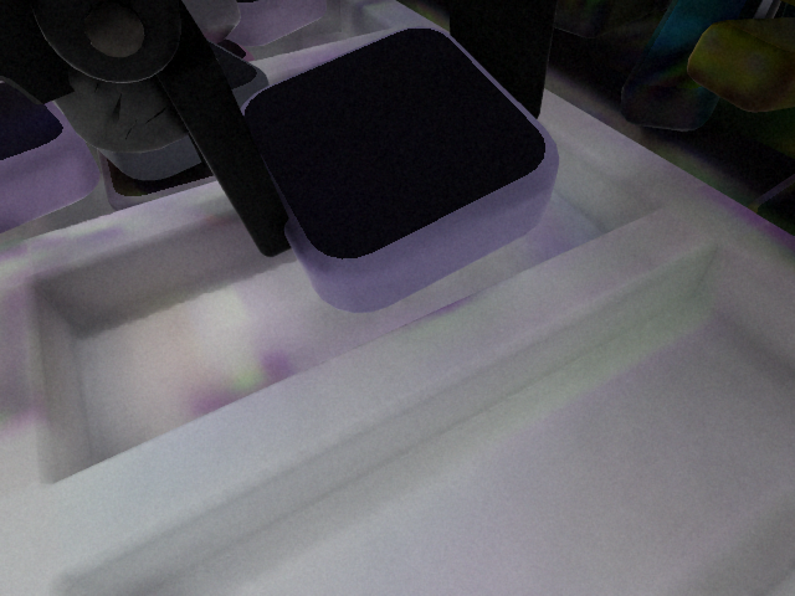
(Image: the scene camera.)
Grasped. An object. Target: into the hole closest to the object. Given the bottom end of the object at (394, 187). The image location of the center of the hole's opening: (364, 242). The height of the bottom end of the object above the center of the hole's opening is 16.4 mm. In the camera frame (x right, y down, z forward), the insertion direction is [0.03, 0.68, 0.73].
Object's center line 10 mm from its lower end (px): (389, 151)
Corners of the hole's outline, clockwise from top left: (29, 282), (527, 116), (666, 205), (45, 486)
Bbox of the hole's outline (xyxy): [29, 116, 666, 486]
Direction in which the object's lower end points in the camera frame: [0.09, 0.46, 0.88]
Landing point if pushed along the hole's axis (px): (397, 249)
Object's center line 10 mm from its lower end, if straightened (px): (393, 141)

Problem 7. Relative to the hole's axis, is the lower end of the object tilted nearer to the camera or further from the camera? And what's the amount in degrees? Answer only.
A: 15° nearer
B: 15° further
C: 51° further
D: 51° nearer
B

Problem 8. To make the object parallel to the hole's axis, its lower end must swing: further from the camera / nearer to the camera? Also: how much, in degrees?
Nearer, 15°

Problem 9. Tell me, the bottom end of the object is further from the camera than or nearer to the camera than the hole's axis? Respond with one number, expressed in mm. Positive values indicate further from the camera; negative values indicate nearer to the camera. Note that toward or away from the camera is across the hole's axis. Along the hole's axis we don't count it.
-3.2

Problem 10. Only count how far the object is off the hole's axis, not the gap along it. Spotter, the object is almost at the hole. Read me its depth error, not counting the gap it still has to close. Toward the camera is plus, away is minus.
+3.2 mm

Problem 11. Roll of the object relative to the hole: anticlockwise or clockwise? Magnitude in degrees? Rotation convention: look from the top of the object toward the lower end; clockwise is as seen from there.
Clockwise, 2°

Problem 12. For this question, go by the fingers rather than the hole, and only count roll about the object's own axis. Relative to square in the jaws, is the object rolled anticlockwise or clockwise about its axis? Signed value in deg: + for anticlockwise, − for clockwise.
-1

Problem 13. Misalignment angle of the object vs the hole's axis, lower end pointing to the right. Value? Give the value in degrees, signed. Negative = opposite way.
5

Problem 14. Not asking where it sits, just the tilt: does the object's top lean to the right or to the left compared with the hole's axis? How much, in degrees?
Left, 5°

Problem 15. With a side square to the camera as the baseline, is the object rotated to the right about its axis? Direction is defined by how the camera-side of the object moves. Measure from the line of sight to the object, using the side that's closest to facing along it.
Yes
